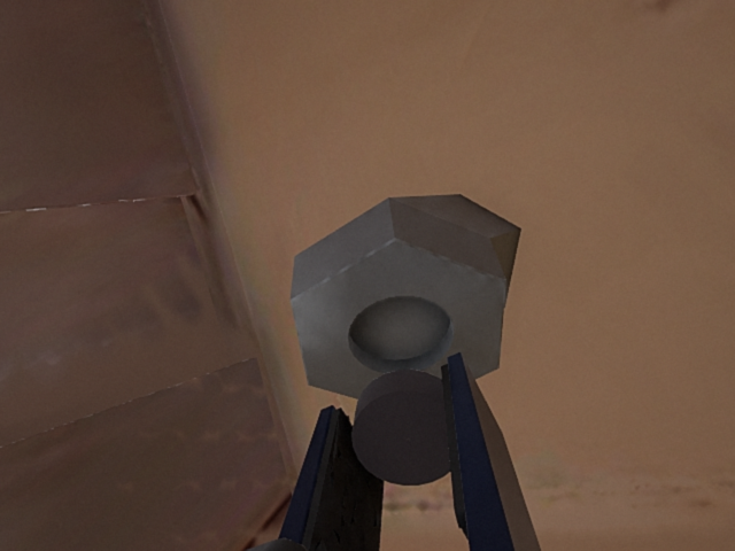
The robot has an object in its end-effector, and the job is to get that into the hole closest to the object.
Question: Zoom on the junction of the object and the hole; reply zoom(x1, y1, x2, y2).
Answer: zoom(260, 250, 560, 550)
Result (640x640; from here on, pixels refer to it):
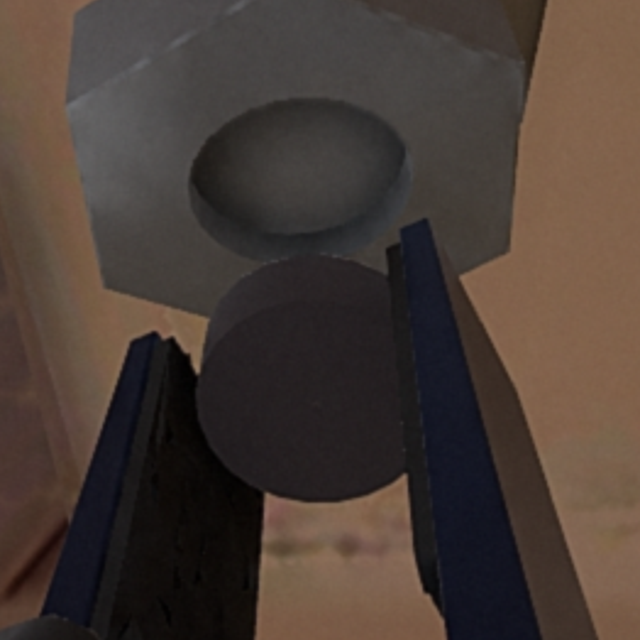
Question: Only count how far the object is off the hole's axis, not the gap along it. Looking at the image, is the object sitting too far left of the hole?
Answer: Yes
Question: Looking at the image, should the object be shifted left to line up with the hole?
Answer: No
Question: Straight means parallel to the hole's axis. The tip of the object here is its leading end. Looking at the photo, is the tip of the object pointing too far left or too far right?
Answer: It's pointing too far right.
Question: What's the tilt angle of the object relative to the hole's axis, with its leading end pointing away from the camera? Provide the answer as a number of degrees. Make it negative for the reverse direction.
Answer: 16.6
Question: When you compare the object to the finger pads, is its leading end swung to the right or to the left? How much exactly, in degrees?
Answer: Right, 0.3°
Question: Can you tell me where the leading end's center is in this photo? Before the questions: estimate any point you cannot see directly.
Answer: (317, 351)
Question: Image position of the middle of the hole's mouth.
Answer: (300, 186)
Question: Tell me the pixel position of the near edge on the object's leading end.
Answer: (306, 252)
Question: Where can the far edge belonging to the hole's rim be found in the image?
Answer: (310, 264)
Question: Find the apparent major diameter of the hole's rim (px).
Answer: 227 px
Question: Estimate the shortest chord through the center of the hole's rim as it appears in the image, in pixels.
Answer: 166 px
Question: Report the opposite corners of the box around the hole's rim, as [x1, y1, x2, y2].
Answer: [187, 97, 413, 265]
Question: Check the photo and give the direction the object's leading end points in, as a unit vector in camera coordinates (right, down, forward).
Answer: [0.07, -0.35, 0.93]
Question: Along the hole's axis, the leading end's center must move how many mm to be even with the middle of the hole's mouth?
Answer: 29.7 mm
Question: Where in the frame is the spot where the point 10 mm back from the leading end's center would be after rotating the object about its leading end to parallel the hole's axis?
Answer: (325, 420)
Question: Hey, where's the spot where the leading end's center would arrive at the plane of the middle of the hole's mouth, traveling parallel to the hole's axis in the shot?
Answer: (296, 186)
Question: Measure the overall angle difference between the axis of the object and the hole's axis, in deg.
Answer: 17.2°
